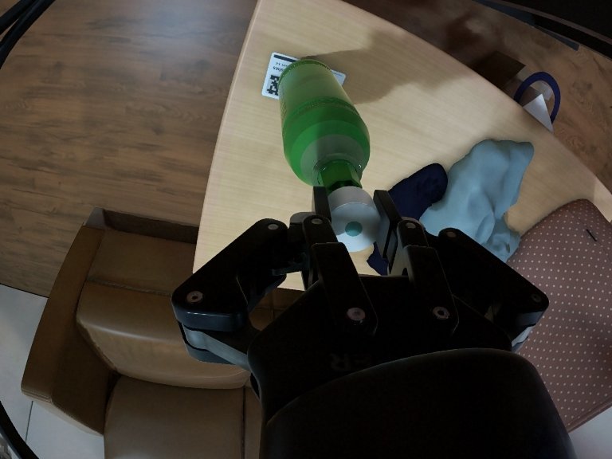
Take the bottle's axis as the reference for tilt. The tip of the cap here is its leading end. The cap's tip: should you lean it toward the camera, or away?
toward

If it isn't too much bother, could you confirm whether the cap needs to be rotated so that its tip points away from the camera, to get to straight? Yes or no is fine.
No
